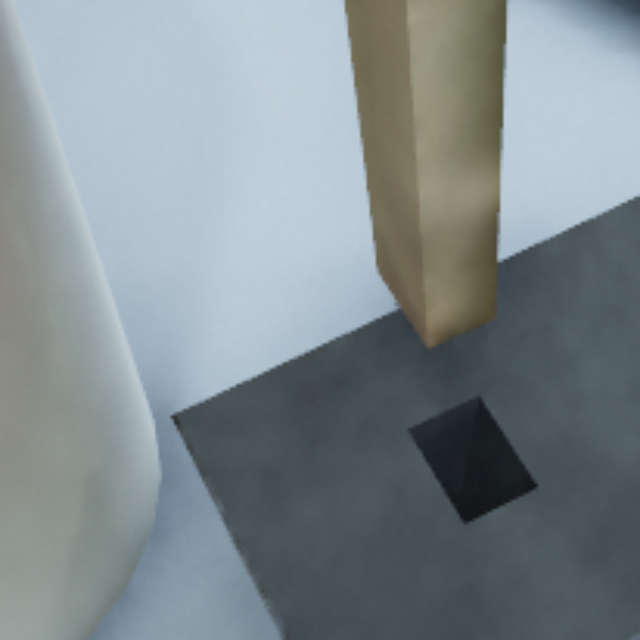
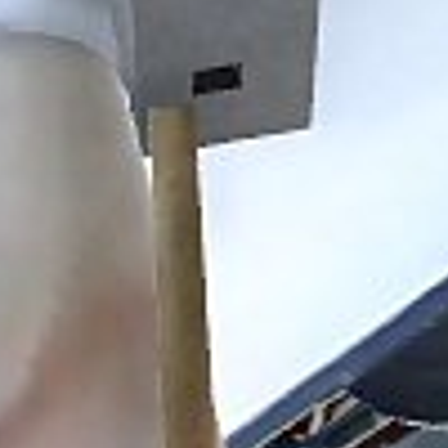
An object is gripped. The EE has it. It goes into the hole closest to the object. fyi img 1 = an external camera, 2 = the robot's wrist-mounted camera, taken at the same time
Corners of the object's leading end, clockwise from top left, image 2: (148, 107), (194, 104), (194, 125), (149, 127)
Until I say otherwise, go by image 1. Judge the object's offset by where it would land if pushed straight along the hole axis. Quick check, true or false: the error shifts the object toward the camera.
False
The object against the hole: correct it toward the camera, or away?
toward the camera
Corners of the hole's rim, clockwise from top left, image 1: (407, 429), (478, 393), (538, 487), (465, 527)
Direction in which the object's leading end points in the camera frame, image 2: [0.00, -0.84, 0.55]
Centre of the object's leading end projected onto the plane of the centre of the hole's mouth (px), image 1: (431, 348)
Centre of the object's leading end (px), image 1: (435, 296)
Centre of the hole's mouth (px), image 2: (217, 79)
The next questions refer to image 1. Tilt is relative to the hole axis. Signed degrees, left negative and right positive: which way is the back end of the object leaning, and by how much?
-4.8°
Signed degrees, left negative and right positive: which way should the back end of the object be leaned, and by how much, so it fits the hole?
+4.8°
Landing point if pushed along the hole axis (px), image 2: (163, 81)
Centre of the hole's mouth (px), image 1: (472, 458)
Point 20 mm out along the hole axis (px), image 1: (495, 347)
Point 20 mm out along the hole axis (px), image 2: (239, 157)
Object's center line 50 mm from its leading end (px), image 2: (184, 338)
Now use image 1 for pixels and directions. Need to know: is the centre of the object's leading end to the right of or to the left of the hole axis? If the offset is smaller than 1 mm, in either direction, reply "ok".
Left
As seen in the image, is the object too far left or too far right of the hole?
Too far left
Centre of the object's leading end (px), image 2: (171, 116)
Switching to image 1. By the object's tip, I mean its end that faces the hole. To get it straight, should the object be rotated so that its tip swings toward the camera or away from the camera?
Away from the camera
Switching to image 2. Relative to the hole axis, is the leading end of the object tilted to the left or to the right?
Right
